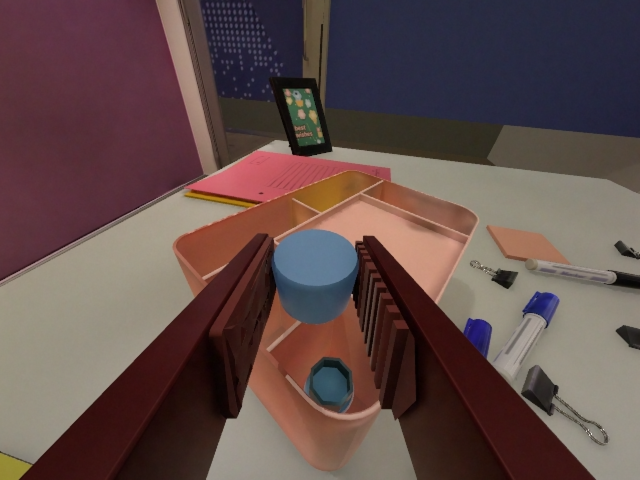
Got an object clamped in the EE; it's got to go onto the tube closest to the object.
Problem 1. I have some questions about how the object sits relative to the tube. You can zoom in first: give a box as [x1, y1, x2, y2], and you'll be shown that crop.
[210, 220, 450, 460]
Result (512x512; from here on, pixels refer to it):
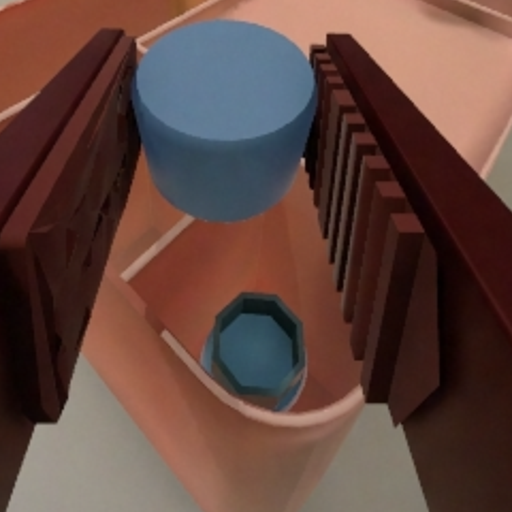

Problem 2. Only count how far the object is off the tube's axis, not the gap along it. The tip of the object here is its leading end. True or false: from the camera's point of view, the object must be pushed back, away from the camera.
False

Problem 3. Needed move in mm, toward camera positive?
11 mm

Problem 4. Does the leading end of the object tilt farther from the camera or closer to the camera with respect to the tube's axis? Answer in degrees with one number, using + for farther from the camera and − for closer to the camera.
1

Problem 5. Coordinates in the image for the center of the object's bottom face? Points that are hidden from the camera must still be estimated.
[223, 159]

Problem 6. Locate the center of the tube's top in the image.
[259, 340]

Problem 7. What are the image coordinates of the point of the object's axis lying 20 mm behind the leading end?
[225, 76]

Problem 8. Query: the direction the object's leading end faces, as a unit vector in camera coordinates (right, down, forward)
[-0.03, 0.78, 0.62]

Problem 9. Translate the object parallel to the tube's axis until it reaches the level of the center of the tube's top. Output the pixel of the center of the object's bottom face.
[215, 278]
